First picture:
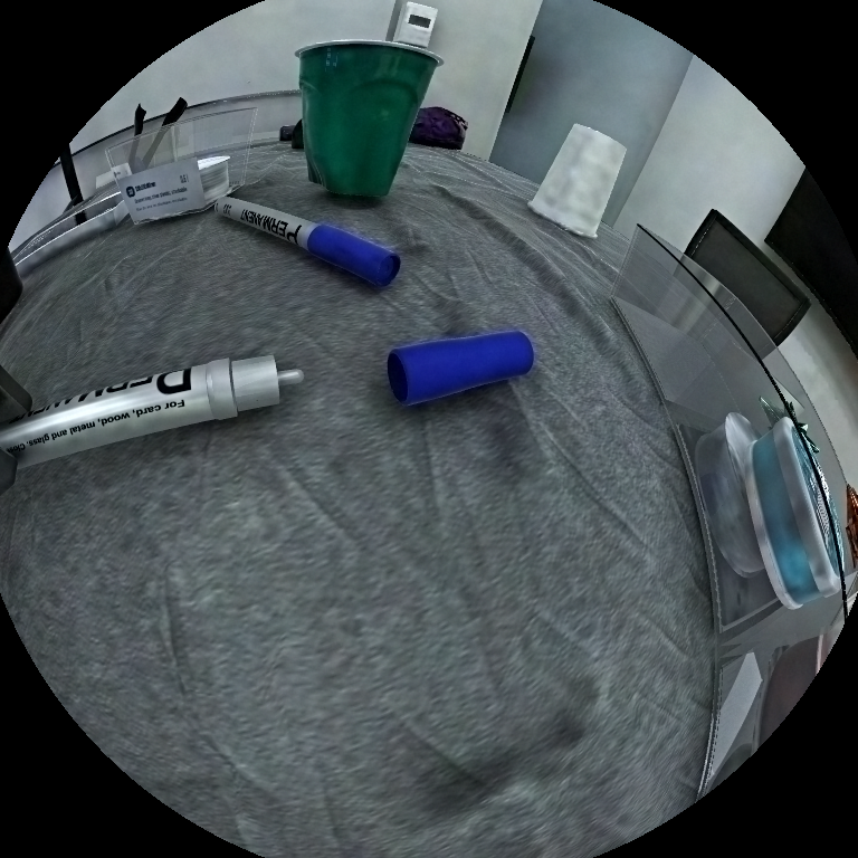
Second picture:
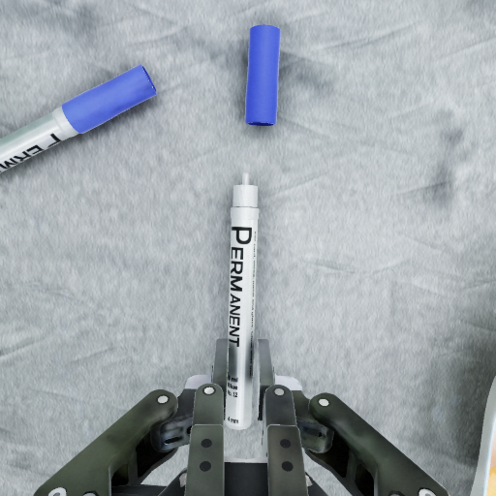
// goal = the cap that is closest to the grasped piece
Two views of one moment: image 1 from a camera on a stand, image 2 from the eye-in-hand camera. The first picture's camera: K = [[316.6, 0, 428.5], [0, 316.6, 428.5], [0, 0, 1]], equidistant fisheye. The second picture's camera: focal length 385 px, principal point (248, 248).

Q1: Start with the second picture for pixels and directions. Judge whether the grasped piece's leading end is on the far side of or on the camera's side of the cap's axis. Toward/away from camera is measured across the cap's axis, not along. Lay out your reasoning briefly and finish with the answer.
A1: The second picture: leading end at (246, 171), cap at (260, 124)
The first picture: leading end at (303, 375), cap at (397, 377)
Let g be the gap along the axis, d the offset away from the second picture's camera, and s the offset to the right in the second picture
s ≈ -6.4 mm
In the second picture it looks 24.4 mm out along the axis: 0.99 g + 0.12 d = 24.4
In the first picture it looks -6.8 mm across the axis (down is positive): 0.65 d + 0.76 s = -6.8
Solving: g = 25.0 mm, d = -3.0 mm
Answer: Camera's side

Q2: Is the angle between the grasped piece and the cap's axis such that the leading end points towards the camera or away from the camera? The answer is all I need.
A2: Away

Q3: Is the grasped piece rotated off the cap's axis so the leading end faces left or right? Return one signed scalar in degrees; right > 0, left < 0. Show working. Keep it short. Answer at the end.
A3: Leading end at (246, 171)
50 mm back along its center line: (243, 265)
If it were straight, that would be at (242, 263)
The difference has a component of 1.5 px right
At about 1.83 px/mm, that's 1.5 / 1.83 = 0.8 mm
Its back end leans asin(0.8 / 50) = 1° that way, so its leading end points left
Answer: -1
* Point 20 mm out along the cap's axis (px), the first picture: (327, 395)
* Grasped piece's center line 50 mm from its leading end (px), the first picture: (127, 410)
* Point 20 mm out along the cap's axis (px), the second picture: (258, 163)
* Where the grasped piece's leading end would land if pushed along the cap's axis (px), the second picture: (248, 122)
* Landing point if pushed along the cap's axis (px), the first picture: (389, 355)

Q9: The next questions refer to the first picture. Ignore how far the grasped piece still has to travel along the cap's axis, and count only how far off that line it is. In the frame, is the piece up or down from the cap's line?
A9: It's up from the line in the frame.

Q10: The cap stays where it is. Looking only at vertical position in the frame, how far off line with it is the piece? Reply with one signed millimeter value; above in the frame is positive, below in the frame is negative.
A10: +6.7 mm
